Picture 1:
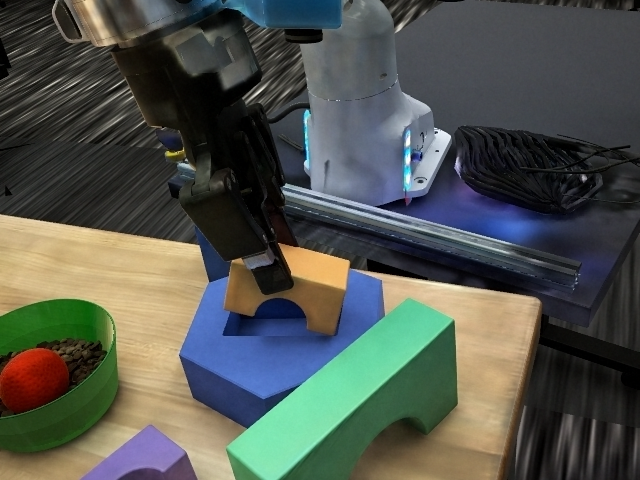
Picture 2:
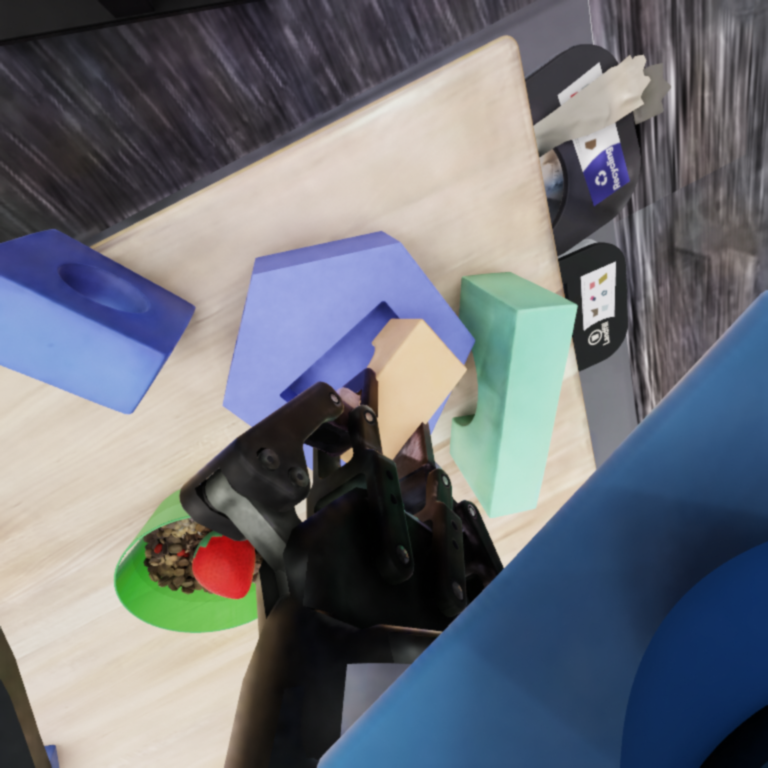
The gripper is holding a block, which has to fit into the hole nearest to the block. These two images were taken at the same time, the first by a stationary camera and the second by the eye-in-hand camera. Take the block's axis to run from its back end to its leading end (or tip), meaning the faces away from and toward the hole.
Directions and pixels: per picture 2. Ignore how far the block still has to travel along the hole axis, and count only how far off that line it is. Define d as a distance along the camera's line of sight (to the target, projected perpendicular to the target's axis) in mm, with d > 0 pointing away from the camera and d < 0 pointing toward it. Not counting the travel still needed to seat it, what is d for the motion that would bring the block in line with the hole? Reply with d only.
-7.6
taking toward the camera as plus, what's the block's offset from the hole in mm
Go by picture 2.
-7.6 mm
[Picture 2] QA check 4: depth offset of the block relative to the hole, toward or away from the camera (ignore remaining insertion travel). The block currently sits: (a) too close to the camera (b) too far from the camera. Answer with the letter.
b
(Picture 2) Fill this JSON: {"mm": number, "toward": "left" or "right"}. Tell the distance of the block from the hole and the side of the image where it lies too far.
{"mm": 5.5, "toward": "right"}
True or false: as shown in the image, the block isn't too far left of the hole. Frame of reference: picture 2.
True
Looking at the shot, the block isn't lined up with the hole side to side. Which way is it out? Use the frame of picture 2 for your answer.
Right
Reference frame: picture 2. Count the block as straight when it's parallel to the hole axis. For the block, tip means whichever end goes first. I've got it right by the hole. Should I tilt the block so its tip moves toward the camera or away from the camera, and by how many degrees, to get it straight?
Tip toward the camera, 14°
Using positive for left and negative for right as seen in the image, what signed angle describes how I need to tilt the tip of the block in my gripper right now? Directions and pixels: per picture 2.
-16°
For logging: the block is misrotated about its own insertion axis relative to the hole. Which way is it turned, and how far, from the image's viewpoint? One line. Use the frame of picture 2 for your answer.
counterclockwise 2 degrees
